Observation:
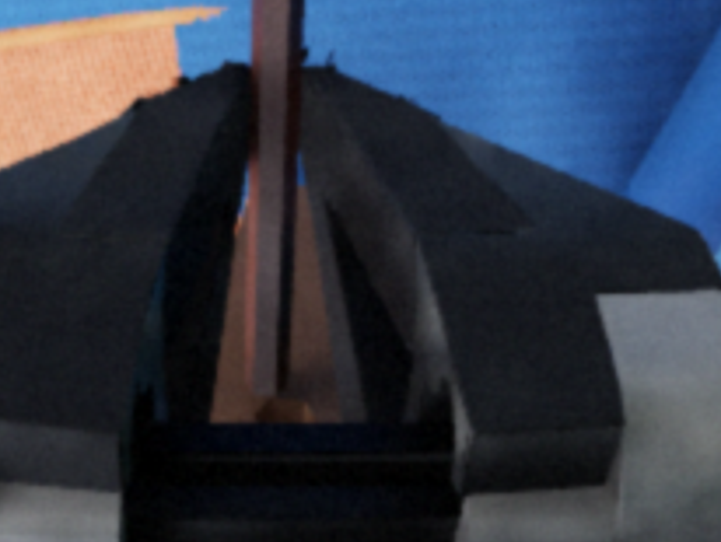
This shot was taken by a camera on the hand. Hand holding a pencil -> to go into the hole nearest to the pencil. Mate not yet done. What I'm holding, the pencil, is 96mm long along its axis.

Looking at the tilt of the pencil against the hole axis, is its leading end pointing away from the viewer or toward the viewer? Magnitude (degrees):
away, 1°

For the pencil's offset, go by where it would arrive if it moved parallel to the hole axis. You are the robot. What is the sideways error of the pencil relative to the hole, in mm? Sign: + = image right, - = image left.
-3.3 mm

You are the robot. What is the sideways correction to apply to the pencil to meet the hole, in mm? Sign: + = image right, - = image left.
+3.3 mm

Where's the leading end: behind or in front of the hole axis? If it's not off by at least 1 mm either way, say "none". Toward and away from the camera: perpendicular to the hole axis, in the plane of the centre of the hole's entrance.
behind

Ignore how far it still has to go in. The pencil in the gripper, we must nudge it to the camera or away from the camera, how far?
To the camera, 5.3 mm.
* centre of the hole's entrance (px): (285, 418)
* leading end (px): (266, 384)
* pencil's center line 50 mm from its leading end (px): (277, 110)
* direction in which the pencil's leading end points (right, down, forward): [-0.01, 0.89, 0.45]
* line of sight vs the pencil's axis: 48°
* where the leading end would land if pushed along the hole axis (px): (265, 395)
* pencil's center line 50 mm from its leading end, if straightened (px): (280, 107)
